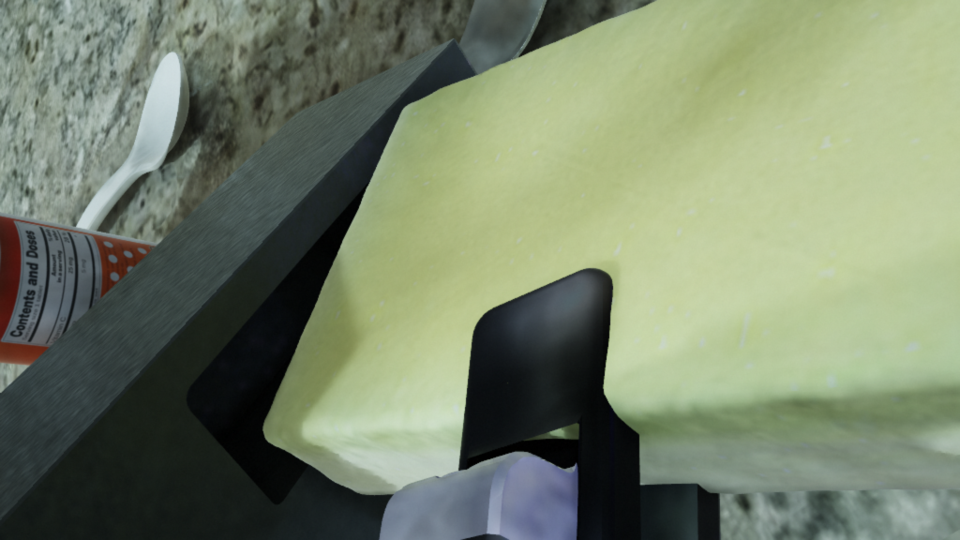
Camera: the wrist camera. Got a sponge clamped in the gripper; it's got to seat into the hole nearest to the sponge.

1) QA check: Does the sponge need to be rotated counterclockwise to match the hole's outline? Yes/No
No

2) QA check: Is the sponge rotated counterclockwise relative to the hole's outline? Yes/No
Yes

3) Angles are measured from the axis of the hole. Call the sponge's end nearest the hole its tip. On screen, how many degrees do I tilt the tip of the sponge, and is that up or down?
2°, down

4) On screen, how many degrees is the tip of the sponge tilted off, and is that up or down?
2°, up

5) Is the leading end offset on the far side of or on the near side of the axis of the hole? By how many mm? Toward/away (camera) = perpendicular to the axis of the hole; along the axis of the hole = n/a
Near side, 3.1 mm

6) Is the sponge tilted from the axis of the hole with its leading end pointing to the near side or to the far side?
Far side
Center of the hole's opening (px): [343, 310]
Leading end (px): [377, 288]
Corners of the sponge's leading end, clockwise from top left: [398, 105], [474, 175], [353, 495], [251, 435]
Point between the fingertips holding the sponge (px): [593, 343]
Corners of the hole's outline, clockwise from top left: [396, 150], [463, 247], [277, 508], [178, 397]
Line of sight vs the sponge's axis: 40°
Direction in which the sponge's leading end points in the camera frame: [-0.71, 0.16, 0.69]
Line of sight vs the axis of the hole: 42°
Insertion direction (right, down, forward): [-0.74, 0.20, 0.64]
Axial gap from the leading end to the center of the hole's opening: 13.5 mm
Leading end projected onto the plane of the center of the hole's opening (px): [327, 302]
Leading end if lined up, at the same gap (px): [392, 297]
